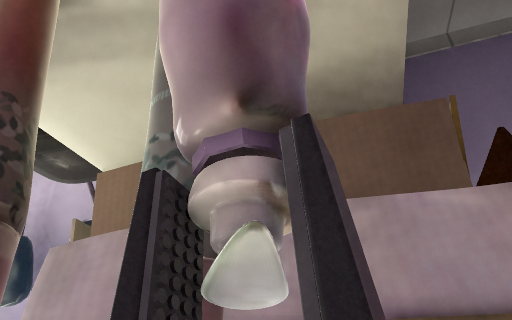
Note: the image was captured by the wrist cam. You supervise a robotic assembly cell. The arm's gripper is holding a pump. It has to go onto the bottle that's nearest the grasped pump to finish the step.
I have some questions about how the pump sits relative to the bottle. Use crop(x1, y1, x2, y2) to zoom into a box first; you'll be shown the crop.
crop(130, 40, 410, 320)
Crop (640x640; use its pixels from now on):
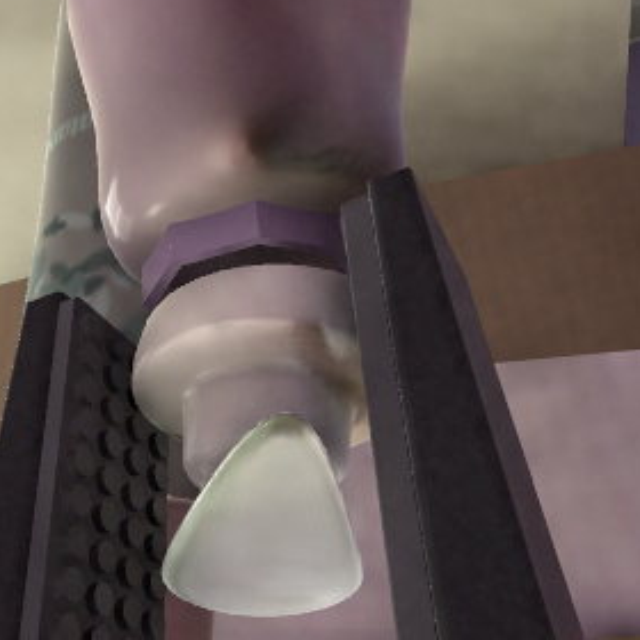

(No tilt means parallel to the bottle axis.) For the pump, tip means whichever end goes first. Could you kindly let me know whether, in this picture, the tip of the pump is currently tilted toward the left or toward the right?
The tip is tilted toward the right.

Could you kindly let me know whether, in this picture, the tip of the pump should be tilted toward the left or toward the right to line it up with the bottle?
The tip should be tilted toward the left.

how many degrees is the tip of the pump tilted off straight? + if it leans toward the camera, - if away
-10°

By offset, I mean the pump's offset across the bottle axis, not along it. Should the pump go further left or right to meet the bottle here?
left

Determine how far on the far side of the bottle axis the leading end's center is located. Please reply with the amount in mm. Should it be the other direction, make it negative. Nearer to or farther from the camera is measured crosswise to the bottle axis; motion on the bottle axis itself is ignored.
2

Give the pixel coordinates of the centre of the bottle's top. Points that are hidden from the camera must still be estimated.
[258, 298]

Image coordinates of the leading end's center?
[278, 342]

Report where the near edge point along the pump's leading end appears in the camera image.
[273, 256]

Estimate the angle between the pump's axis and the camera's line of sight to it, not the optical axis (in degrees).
56°

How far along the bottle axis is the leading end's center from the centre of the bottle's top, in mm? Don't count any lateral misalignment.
5 mm

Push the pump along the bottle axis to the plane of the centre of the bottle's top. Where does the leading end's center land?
[274, 304]

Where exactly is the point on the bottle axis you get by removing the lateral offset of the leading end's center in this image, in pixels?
[261, 336]
